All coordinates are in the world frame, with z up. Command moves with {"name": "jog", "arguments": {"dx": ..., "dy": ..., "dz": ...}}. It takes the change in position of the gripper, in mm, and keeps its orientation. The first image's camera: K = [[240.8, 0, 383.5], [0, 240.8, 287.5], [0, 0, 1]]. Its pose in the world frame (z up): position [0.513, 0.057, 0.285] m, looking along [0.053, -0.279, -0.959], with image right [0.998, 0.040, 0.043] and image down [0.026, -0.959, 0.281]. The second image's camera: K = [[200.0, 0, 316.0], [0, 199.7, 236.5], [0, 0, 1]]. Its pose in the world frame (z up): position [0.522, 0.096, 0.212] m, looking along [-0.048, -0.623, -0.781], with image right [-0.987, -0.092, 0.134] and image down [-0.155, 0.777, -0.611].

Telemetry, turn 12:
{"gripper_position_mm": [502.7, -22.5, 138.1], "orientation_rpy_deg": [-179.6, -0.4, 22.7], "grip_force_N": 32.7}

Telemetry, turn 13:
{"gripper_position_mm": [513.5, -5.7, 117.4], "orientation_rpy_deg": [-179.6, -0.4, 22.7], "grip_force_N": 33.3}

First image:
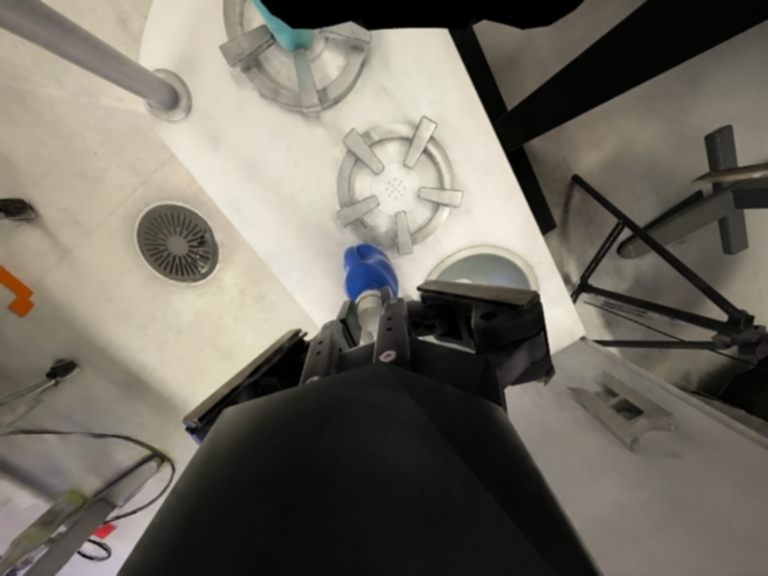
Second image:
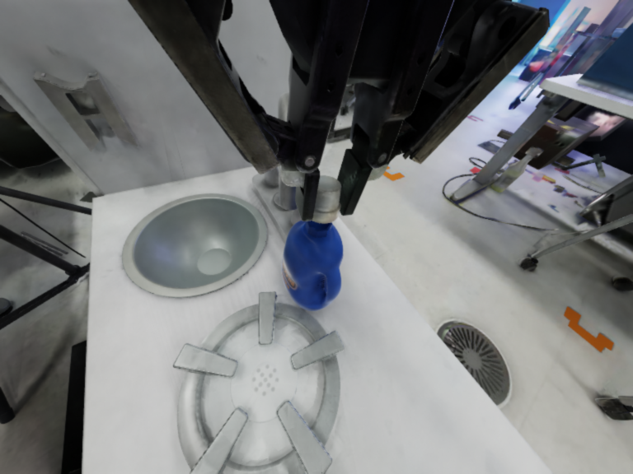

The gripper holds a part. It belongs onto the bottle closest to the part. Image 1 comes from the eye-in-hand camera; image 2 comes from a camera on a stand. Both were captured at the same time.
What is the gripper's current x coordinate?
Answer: 513.5 mm
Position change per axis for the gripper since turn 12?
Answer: [10.8, 16.8, -20.7]
